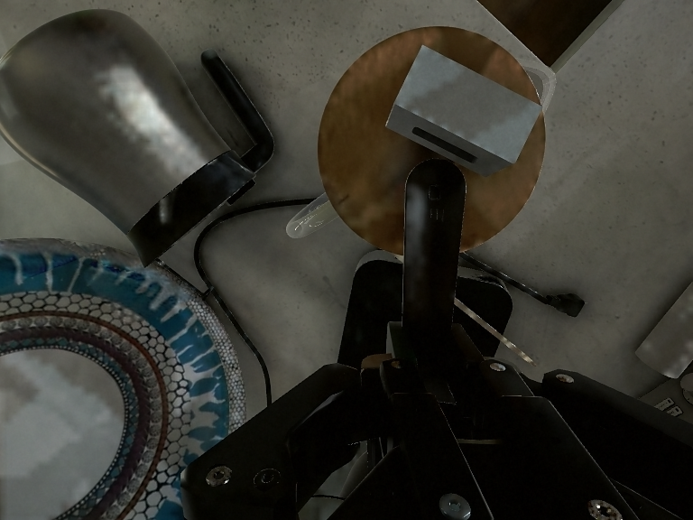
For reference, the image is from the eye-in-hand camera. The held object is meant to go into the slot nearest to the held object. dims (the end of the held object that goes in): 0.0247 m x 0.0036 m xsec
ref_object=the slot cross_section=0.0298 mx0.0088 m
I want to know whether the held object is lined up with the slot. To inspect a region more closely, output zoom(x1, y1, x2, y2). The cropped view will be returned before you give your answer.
zoom(130, 10, 500, 380)
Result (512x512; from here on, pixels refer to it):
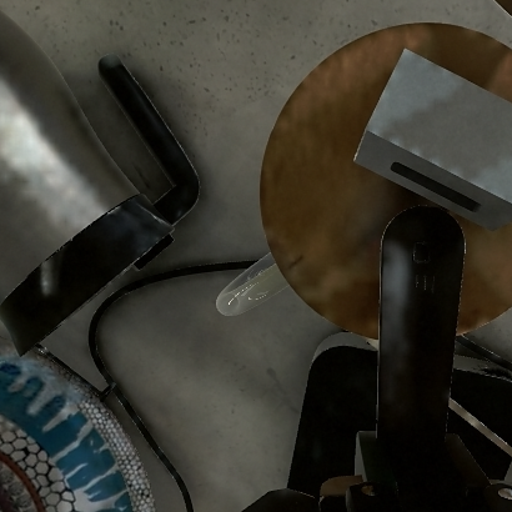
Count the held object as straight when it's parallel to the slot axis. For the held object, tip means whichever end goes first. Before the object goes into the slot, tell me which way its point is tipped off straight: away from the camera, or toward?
Toward
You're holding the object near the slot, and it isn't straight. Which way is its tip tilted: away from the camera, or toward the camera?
toward
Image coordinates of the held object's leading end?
[425, 206]
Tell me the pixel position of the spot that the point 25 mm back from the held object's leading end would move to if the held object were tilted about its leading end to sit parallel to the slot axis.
[388, 282]
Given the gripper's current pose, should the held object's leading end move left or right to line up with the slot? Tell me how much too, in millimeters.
0.3 mm right
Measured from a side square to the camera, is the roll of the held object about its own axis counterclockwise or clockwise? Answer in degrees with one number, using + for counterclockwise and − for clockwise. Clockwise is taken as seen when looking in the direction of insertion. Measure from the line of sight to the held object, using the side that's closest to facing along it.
-12
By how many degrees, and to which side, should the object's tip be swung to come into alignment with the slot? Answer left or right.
22 degrees, right
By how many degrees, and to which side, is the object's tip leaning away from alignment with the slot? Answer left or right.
22 degrees, left
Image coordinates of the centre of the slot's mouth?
[436, 187]
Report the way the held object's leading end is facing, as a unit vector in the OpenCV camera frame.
[0.06, -1.00, -0.05]
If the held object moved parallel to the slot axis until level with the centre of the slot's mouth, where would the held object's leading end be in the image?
[436, 185]
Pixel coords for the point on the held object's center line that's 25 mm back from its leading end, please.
[419, 291]
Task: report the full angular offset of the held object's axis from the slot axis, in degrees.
23
